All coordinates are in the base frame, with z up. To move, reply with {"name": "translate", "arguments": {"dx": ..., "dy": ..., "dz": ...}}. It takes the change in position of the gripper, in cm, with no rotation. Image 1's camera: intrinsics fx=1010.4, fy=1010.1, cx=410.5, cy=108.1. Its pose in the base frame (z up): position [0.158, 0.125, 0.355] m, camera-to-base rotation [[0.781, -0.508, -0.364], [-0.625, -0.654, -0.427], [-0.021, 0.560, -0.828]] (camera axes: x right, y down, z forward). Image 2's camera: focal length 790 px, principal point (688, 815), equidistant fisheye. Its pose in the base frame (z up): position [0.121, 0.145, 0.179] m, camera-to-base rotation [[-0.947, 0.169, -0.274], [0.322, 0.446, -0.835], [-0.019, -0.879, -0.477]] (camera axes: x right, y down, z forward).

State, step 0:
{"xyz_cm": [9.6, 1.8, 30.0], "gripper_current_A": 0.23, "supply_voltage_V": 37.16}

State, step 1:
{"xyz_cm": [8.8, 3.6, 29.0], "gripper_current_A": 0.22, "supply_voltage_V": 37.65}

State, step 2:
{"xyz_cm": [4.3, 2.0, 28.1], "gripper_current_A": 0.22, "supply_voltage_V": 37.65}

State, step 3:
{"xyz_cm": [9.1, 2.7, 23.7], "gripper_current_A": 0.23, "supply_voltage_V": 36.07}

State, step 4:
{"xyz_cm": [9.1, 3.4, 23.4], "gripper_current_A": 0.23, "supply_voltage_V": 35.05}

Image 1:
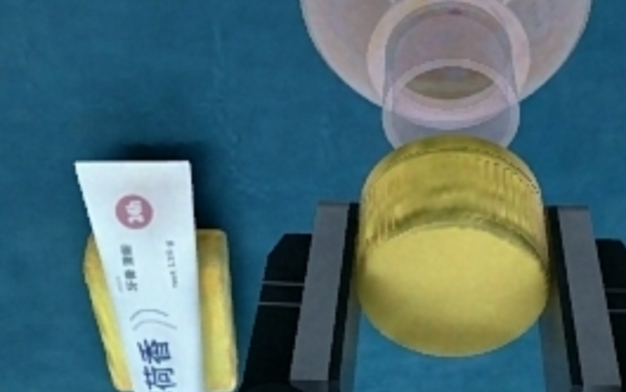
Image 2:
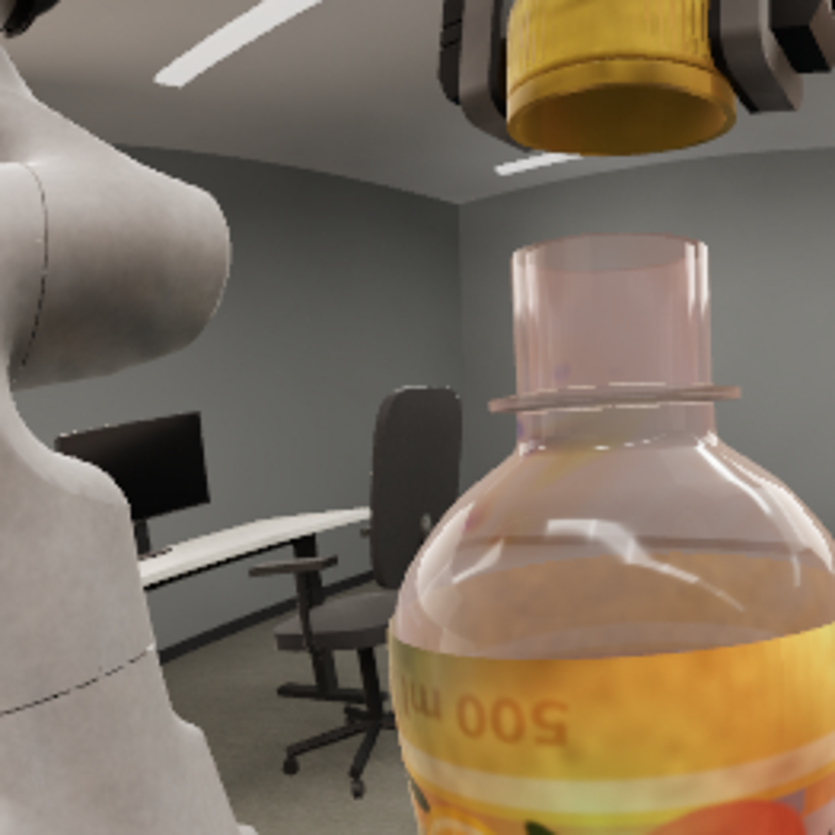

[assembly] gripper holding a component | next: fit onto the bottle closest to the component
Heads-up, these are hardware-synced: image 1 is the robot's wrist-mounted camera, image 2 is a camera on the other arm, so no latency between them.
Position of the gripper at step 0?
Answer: [9.6, 1.8, 30.0]
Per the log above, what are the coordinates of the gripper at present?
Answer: [9.1, 3.4, 23.4]
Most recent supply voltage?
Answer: 35.05 V
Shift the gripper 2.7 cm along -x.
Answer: {"name": "translate", "arguments": {"dx": -2.7, "dy": 0.0, "dz": 0.0}}
